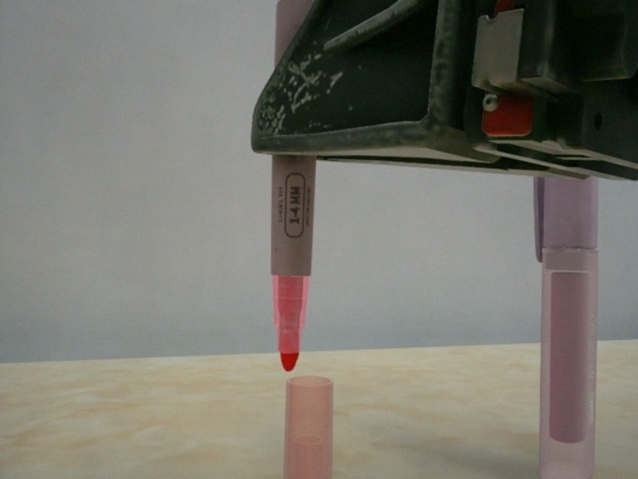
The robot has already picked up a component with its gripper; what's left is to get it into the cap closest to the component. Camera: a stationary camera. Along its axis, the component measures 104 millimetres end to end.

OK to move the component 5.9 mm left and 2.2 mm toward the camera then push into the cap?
Not yet. That move goes the wrong way. Shift the component 5.9 mm right and 2.2 mm toward the camera. Then push it straight in.
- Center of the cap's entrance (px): (309, 380)
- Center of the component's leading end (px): (288, 371)
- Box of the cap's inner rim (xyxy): [289, 376, 330, 385]
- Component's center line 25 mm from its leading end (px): (290, 279)
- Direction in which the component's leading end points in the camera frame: [-0.03, 1.00, -0.01]
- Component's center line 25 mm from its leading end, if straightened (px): (290, 279)
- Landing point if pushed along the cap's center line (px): (288, 378)
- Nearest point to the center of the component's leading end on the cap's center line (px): (310, 374)
